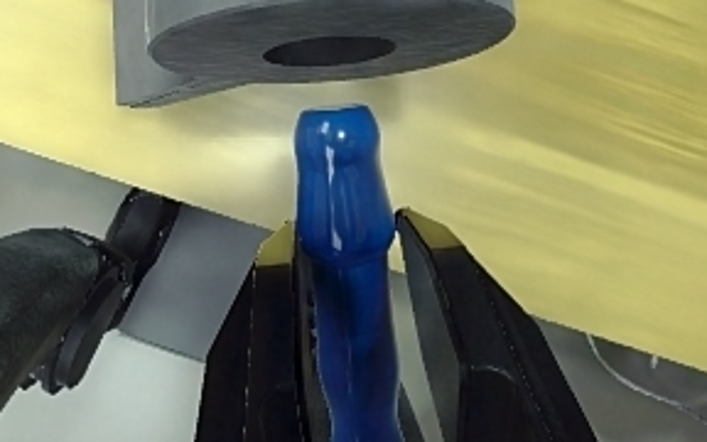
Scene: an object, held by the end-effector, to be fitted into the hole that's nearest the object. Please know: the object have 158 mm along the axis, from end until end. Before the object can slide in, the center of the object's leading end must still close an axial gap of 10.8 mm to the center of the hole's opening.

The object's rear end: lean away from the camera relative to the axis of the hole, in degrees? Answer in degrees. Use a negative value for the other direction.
+12.3
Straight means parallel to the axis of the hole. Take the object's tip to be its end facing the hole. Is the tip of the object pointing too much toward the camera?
Yes
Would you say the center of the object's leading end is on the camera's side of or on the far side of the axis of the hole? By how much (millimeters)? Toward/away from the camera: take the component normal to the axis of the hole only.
Unclear from this view: probably between 2 mm to the camera's side and 8 mm to the far side. I'd look again from closer, or from another side.
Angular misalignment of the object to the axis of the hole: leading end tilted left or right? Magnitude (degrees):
1.4° left
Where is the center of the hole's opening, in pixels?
(329, 53)
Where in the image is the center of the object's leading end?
(333, 106)
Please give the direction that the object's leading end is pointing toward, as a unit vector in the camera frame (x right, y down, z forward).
[-0.10, -0.99, -0.14]
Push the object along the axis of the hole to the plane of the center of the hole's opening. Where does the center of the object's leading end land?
(330, 57)
